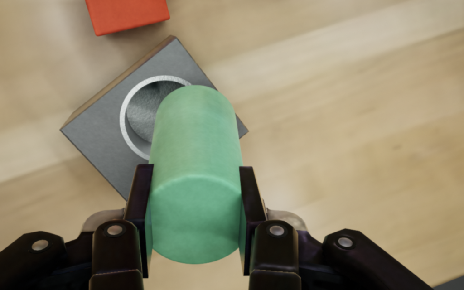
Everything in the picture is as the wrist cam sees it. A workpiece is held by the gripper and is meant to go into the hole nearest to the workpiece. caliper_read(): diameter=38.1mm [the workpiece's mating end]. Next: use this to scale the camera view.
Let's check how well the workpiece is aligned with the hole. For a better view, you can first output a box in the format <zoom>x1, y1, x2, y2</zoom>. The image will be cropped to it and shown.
<zoom>100, 0, 340, 240</zoom>
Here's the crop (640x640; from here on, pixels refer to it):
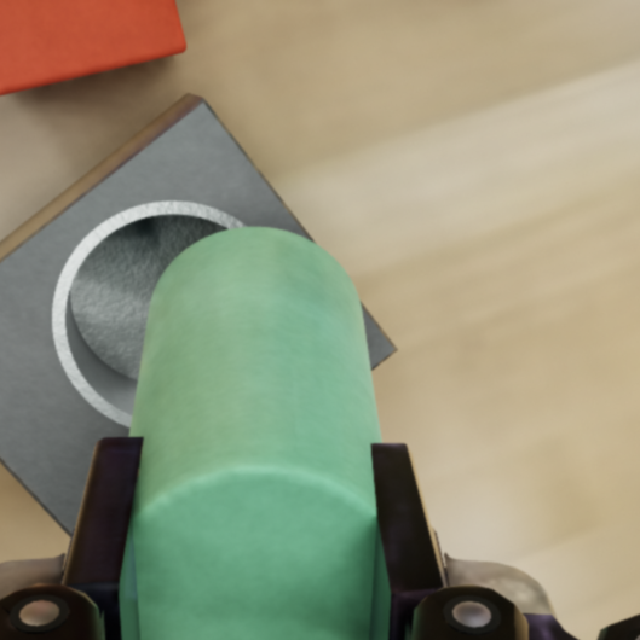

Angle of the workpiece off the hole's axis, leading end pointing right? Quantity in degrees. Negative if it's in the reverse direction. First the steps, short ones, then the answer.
Leading end at x=256, y=322
50 mm back along its center line: x=255, y=484
If it were straight, that would be at x=296, y=392
The difference has a component of 40.2 px left
At about 7.0 px/mm, that's 40.2 / 7.0 = 5.7 mm
Its tail end leans asin(5.7 / 50) = 7° that way, so its leading end points right
Answer: 7

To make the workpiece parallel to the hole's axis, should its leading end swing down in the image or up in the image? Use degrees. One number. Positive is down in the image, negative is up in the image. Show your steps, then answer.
Leading end at x=256, y=322
50 mm back along its center line: x=255, y=484
If it were straight, that would be at x=296, y=392
The difference has a component of 94.0 px down in the image
At about 6.72 px/mm, that's 94.0 / 6.72 = 14.0 mm
Its tail end leans asin(14.0 / 50) = 16° that way, so its leading end points up in the image
Answer: 16

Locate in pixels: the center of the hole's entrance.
x=174, y=321

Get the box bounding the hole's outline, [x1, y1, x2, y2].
[66, 214, 280, 422]

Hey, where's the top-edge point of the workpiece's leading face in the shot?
x=254, y=224

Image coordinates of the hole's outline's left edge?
x=65, y=325

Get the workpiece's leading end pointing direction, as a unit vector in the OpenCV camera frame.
[-0.06, -0.51, 0.86]

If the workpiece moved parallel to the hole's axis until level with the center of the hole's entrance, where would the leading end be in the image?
x=252, y=315
